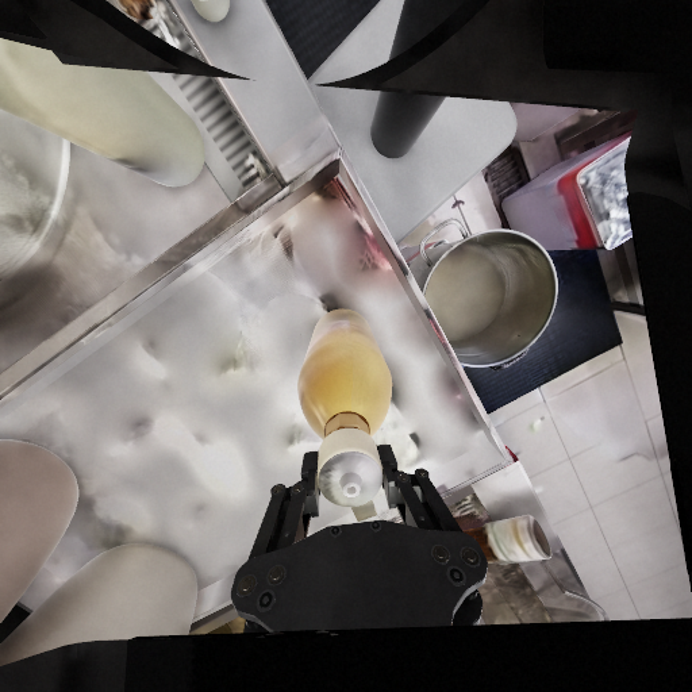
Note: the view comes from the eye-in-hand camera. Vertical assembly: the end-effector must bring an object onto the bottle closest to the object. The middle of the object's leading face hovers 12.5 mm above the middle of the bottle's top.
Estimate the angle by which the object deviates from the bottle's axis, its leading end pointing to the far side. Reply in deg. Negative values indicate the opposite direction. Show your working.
Leading end at (348, 453)
30 mm back along its center line: (351, 488)
If it were straight, that would be at (351, 492)
The difference has a component of 4.0 px to the near side
At about 1.54 px/mm, that's 4.0 / 1.54 = 2.6 mm
Its rear end leans asin(2.6 / 30) = 5° that way, so its leading end points to the far side
So: 5

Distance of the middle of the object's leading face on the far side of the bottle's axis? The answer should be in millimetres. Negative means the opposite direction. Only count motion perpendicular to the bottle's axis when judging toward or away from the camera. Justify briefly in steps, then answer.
Leading end at (348, 453), bottle at (347, 443)
Gap along the axis ≈ 12.5 mm
Pushed straight on, it lands at (347, 441)
Its miss has a component of 2.4 px to the near side
Scale that way ≈ 1.27 px/mm
Offset = 2.4 / 1.27 = 1.9 mm
So: -1.9
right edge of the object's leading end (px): (377, 451)
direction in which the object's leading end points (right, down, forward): [-0.04, -0.21, 0.98]
